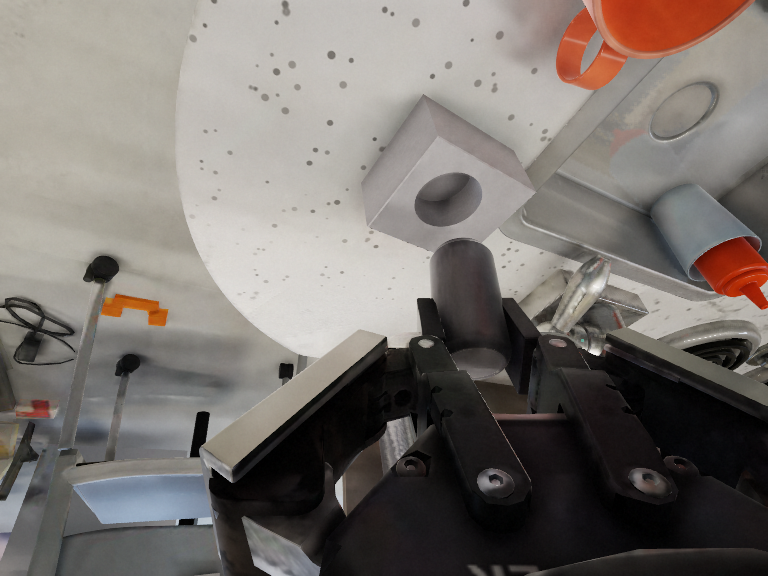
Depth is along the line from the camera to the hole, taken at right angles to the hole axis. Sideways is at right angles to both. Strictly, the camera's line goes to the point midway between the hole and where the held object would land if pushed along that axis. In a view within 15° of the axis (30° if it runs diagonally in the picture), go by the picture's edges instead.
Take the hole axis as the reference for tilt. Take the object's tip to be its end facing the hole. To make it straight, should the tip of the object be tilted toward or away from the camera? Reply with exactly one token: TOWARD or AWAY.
TOWARD
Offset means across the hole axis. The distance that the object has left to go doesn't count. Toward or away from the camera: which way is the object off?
Away from the camera
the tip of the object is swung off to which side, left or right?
right
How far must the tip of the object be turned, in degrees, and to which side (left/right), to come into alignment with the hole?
7 degrees, left
